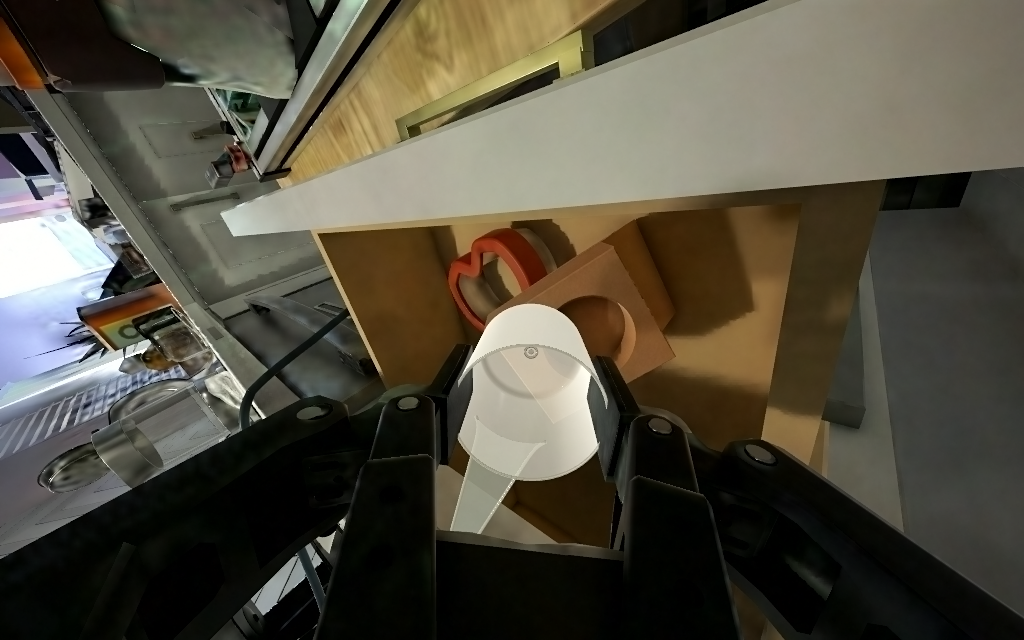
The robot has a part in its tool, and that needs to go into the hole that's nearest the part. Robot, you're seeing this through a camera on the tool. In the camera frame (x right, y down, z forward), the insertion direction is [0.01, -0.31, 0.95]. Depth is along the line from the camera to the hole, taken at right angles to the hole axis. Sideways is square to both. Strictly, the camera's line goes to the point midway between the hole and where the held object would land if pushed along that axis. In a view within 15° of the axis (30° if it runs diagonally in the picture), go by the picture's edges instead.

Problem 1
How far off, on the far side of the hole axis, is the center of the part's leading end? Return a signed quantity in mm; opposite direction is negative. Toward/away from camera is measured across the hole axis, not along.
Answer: -14.6
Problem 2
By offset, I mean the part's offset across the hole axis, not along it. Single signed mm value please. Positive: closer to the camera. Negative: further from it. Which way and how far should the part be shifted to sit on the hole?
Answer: -14.6
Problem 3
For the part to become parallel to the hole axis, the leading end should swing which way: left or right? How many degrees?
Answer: 3.2° left
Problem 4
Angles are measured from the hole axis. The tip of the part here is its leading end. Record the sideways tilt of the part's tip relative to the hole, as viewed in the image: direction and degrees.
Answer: Right, 3.2°
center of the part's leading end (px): [531, 351]
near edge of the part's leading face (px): [513, 305]
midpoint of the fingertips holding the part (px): [530, 371]
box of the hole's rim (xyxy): [542, 295, 635, 381]
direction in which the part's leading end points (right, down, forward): [0.07, -0.31, 0.95]
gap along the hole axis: 23.9 mm
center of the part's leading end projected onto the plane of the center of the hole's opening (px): [528, 332]
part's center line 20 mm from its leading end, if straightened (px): [533, 372]
